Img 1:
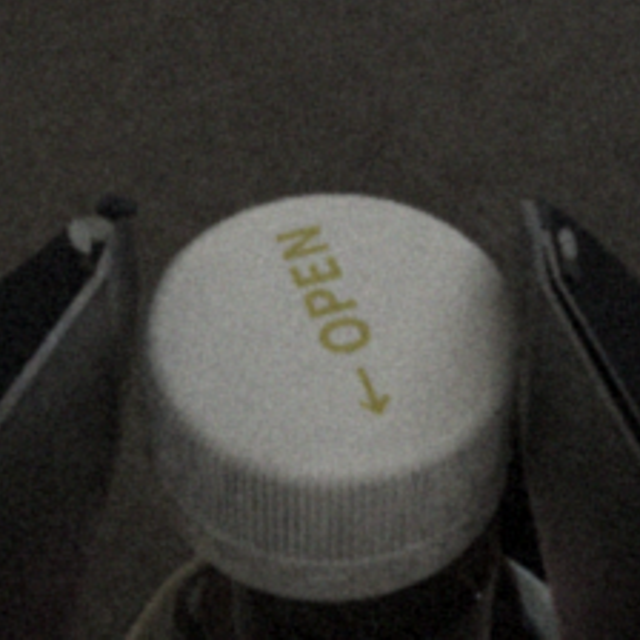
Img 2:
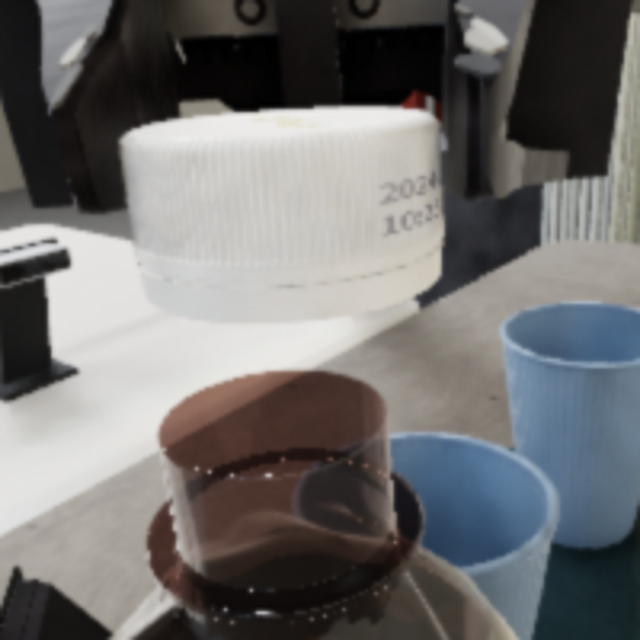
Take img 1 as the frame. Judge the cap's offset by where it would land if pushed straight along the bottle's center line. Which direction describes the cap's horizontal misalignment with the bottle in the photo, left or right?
Left
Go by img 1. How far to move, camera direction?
2.2 mm away from the camera.
